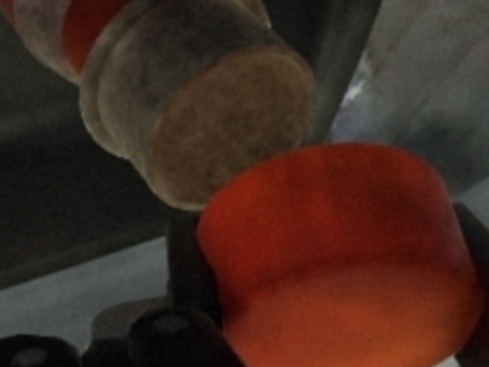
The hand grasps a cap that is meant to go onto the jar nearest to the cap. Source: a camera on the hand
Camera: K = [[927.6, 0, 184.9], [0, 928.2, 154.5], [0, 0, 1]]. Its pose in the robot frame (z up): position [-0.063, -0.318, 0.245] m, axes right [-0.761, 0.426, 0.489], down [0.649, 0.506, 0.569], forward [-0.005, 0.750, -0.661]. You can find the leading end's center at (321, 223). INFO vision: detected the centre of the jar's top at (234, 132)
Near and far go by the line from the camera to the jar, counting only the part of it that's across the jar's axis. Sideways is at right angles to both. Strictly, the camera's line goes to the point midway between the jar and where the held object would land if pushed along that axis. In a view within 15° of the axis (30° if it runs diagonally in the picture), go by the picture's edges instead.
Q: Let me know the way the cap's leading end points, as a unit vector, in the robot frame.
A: [-0.43, 0.05, -0.90]
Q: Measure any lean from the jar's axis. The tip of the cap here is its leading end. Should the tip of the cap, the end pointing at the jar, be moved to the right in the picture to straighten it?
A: No
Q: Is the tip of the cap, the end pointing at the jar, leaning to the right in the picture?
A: Yes
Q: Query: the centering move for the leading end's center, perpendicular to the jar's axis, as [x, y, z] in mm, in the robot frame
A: [0.1, -0.2, 0.0]
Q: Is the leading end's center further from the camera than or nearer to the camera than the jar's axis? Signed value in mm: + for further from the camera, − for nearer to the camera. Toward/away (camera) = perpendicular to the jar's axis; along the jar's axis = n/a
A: 0
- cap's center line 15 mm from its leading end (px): (338, 298)
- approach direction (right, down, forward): [-0.49, -0.57, 0.66]
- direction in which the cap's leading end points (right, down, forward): [-0.10, -0.77, 0.63]
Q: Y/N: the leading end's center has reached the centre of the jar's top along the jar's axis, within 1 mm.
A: no
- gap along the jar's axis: 28 mm
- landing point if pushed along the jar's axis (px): (235, 132)
